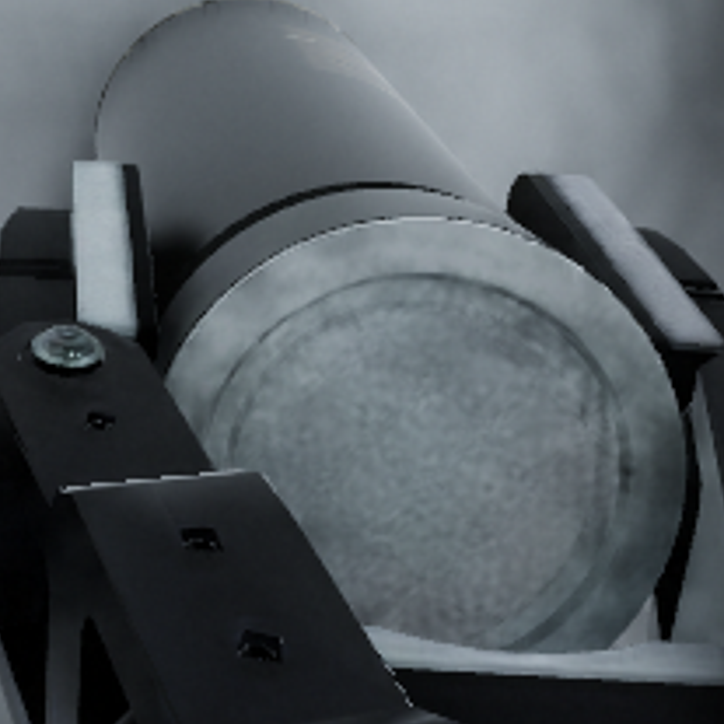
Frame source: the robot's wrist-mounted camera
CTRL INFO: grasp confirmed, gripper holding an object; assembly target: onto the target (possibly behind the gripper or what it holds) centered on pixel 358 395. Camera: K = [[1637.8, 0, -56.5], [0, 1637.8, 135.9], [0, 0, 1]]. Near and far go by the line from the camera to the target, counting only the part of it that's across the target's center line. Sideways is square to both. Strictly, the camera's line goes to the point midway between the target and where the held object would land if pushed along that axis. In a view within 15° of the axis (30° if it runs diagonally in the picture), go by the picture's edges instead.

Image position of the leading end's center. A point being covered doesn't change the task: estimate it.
[377, 427]
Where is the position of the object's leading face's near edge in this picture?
[277, 208]
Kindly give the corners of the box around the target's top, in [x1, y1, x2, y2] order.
[133, 181, 589, 595]
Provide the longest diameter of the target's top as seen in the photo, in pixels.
458
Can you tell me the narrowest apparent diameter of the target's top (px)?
409
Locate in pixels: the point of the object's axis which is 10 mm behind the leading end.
[402, 468]
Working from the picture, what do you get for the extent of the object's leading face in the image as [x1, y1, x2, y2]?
[132, 189, 627, 655]
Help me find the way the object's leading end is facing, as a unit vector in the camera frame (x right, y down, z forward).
[0.06, -0.14, 0.99]
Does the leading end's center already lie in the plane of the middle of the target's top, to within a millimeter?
No
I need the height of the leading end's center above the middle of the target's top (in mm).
10.8
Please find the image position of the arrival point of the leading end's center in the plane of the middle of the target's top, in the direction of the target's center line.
[353, 374]
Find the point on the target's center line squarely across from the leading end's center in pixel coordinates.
[382, 449]
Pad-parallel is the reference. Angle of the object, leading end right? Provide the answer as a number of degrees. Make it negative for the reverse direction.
+1
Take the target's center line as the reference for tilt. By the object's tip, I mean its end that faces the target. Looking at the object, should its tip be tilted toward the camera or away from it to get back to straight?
toward
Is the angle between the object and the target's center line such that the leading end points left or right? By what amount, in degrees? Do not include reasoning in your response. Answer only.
3° left
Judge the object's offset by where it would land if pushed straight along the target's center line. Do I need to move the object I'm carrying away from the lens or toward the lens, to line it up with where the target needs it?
I need to move it away from the lens.
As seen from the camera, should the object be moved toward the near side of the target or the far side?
far
